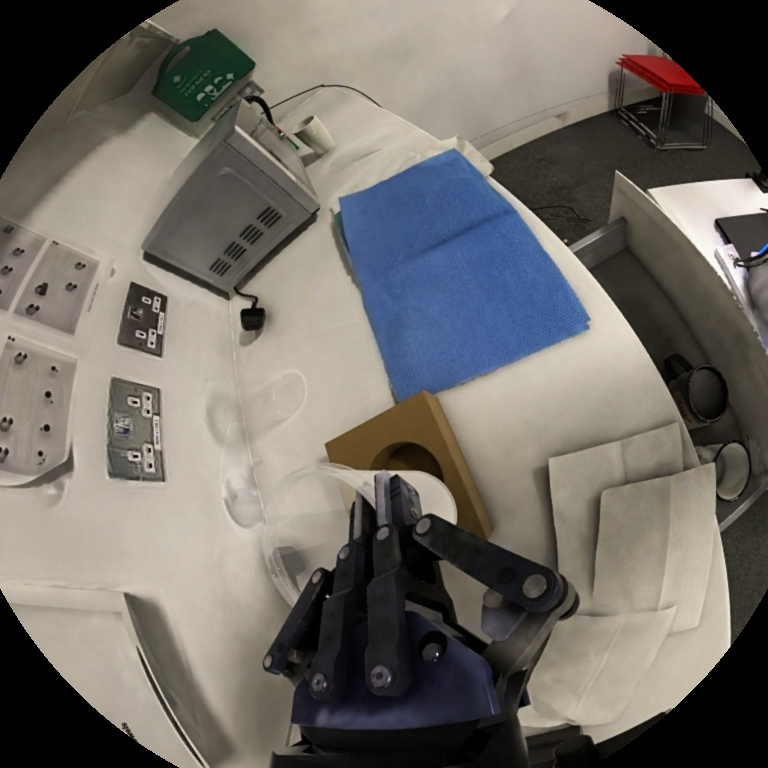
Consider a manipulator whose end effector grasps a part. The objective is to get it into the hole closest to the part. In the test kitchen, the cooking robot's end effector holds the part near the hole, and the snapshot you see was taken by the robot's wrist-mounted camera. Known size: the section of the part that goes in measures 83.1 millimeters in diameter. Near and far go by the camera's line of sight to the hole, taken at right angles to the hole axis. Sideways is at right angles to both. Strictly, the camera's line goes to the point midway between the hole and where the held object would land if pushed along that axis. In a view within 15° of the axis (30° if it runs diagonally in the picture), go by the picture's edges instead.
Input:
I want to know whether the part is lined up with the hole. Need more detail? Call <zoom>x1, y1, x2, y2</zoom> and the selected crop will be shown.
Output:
<zoom>260, 400, 570, 710</zoom>
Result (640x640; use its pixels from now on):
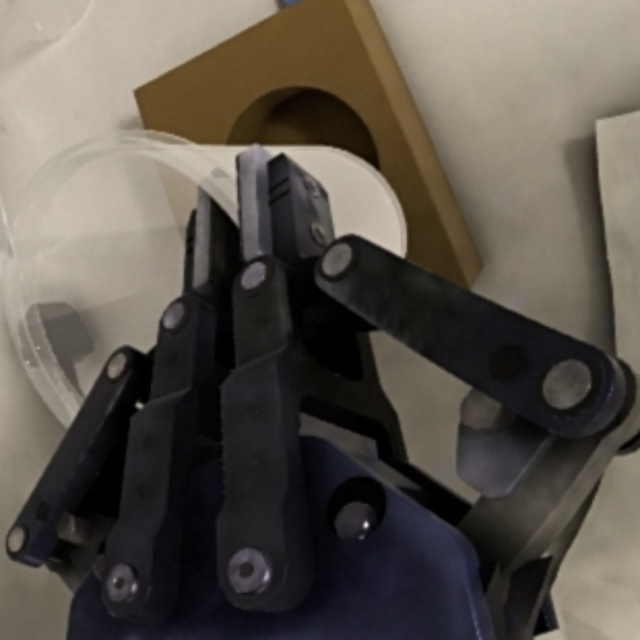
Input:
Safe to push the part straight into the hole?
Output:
Not yet. Shift the part 31.6 mm up in the image and 13.1 mm farther from the camera. Then guide it straight in.
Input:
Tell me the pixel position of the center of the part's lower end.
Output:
[318, 234]
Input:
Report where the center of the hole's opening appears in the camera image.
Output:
[296, 171]
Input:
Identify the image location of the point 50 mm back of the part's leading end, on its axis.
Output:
[265, 260]
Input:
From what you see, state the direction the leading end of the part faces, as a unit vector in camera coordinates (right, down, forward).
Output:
[0.47, 0.20, 0.86]
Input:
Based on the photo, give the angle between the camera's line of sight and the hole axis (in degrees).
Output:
25°
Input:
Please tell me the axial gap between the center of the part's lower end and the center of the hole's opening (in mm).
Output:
27.9 mm
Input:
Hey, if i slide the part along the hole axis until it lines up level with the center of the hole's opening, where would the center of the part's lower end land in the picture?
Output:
[340, 224]
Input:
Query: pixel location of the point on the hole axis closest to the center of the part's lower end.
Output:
[270, 176]
